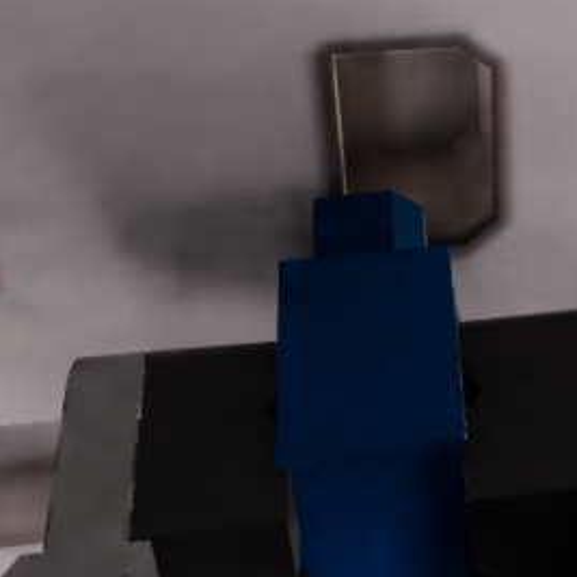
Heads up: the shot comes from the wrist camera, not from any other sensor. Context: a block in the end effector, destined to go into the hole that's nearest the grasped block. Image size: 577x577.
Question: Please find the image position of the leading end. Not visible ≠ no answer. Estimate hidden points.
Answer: [378, 270]
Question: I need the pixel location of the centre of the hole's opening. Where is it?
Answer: [417, 153]
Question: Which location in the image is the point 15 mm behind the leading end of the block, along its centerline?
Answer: [384, 423]
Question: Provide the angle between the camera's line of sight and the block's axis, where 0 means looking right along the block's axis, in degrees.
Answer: 45.4°
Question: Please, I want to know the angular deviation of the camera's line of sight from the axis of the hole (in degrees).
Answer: 42.1°
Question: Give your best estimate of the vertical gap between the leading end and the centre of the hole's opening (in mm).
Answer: 1.5 mm
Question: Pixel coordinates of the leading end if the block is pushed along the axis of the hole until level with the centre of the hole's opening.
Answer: [377, 256]
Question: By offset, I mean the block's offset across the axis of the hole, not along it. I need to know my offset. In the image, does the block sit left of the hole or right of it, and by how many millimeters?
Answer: Left of it, 3.6 mm
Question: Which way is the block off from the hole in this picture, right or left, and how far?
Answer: Left, 3.6 mm
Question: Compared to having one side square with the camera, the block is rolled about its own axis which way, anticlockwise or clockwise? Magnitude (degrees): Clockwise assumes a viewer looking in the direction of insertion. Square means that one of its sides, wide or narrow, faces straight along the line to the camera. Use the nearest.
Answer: Anticlockwise, 4.7°
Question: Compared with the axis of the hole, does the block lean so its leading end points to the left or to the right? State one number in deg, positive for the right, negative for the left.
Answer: 0.9
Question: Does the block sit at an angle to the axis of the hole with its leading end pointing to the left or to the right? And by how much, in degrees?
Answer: Right, 0.9°
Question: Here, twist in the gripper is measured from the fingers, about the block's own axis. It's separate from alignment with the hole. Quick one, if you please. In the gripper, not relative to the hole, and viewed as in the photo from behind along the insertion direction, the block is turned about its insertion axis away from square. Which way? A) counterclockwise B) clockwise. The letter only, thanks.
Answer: A
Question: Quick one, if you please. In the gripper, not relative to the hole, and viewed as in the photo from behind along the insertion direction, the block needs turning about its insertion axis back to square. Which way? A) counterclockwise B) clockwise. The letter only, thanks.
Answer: B
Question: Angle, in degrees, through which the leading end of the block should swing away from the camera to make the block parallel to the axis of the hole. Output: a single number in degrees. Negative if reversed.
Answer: 0.1
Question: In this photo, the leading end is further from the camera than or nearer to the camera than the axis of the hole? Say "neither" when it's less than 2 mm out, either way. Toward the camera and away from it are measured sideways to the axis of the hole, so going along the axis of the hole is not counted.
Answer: Further
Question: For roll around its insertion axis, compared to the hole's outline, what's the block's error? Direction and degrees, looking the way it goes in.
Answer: Counterclockwise 3.1°
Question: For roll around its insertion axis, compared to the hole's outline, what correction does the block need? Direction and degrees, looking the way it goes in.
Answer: Clockwise 3.1°
